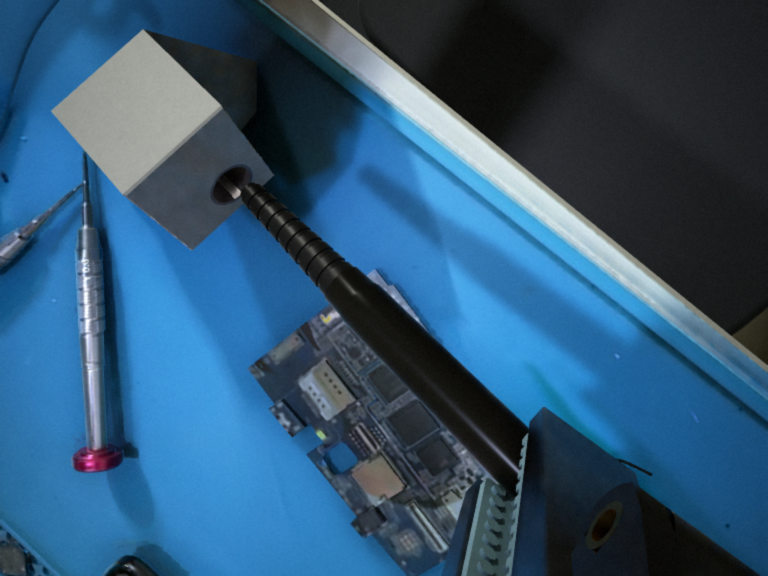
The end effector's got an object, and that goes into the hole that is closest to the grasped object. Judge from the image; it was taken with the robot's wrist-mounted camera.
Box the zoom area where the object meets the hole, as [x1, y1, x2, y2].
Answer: [180, 120, 340, 280]
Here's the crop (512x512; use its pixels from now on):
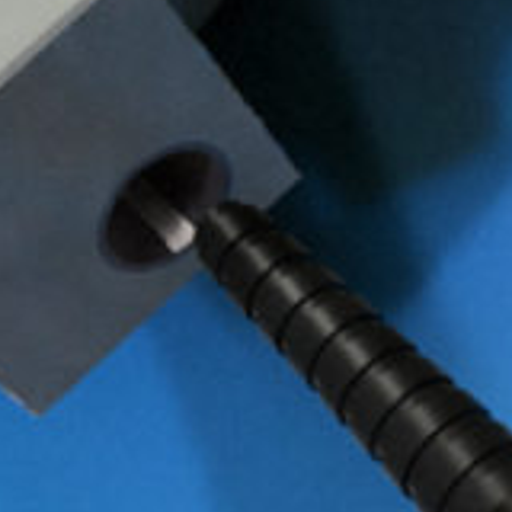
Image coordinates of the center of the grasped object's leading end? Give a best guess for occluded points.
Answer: [217, 224]
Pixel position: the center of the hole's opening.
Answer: [165, 207]
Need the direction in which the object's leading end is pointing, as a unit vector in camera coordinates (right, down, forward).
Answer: [-0.68, -0.66, 0.33]
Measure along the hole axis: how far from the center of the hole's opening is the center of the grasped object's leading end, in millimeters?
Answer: 6 mm
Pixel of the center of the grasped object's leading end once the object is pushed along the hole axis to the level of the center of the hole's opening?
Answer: [170, 176]
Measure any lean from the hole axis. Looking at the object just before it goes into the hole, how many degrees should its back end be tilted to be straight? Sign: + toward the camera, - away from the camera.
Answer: +4°
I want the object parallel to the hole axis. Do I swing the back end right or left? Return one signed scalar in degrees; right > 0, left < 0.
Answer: -1
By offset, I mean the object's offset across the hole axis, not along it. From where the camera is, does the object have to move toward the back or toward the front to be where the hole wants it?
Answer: back
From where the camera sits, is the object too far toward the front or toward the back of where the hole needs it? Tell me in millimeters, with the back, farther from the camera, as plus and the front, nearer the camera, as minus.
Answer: -3 mm
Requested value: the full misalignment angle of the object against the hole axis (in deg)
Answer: 4 deg
